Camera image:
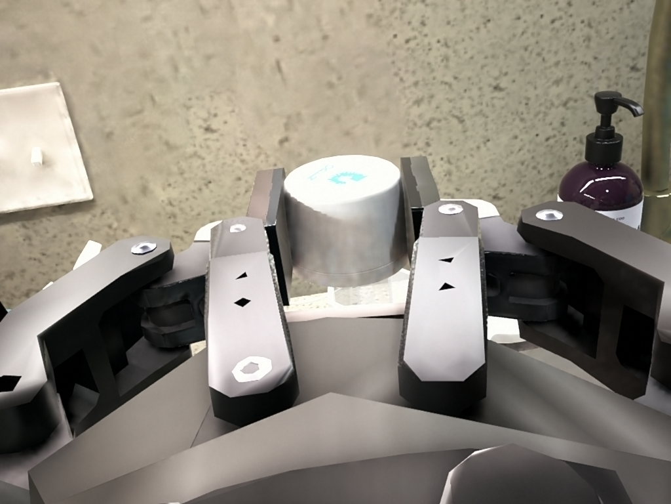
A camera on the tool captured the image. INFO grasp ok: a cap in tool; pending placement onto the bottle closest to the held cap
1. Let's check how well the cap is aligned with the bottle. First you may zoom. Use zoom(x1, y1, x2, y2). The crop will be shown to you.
zoom(220, 110, 450, 340)
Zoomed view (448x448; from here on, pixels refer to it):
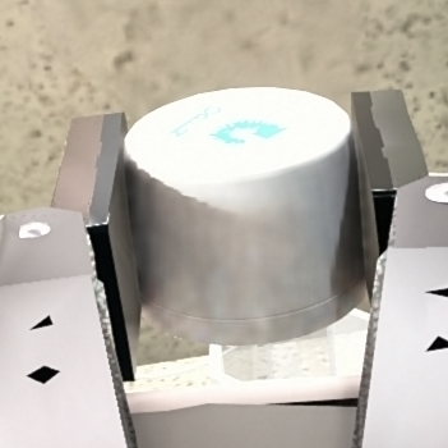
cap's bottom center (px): [252, 284]
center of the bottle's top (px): [300, 347]
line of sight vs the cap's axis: 61 degrees
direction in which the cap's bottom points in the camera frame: [0.10, 0.87, 0.48]
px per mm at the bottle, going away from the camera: 3.8
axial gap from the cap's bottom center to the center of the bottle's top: 9.7 mm
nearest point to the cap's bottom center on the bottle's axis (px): [295, 286]
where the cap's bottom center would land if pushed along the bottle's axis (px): [258, 345]

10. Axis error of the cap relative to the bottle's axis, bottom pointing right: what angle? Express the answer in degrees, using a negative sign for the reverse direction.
0

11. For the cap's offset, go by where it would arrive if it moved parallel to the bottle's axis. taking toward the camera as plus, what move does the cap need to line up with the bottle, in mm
+1.8 mm

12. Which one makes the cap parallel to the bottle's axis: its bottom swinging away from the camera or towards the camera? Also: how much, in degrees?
1 degree towards

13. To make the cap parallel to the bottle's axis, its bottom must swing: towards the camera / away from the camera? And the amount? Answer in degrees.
1 degree towards
